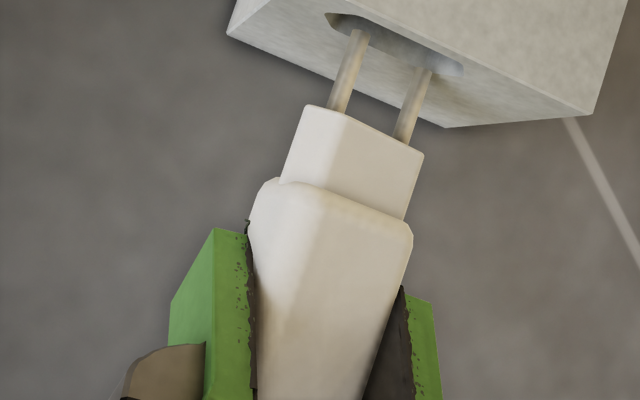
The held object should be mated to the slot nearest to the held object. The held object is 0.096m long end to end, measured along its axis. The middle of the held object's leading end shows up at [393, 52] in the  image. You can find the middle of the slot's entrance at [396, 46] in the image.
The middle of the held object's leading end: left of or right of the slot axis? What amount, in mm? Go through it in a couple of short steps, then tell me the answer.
Leading end at [393, 52], slot at [396, 46]
Gap along the axis ≈ 0.4 mm
Pushed straight in, it lands at [394, 50]
Its miss has a component of 0.5 px left
Scale that way ≈ 4.93 px/mm
Offset = 0.5 / 4.93 = 0.1 mm
Answer: left, 0.1 mm
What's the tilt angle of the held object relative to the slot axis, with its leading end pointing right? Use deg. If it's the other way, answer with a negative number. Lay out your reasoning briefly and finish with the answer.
Leading end at [393, 52]
50 mm back along its center line: [315, 284]
If it were straight, that would be at [316, 284]
The difference has a component of 1.8 px left
At about 4.97 px/mm, that's 1.8 / 4.97 = 0.4 mm
Its rear end leans asin(0.4 / 50) = 0° that way
Answer: 0
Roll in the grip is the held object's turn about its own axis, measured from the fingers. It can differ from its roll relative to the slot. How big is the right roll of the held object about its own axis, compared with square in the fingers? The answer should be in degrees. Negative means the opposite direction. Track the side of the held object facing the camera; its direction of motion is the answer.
+15
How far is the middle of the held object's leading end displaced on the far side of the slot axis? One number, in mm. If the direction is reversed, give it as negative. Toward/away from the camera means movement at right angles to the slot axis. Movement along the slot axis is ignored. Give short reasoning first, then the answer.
Leading end at [393, 52], slot at [396, 46]
Gap along the axis ≈ 0.4 mm
Pushed straight in, it lands at [394, 50]
Its miss has a component of 5.2 px away from the camera
Scale that way ≈ 1.49 px/mm
Offset = 5.2 / 1.49 = 3.5 mm
Answer: +3.5
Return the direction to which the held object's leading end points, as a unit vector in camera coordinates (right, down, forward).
[0.32, -0.94, 0.06]
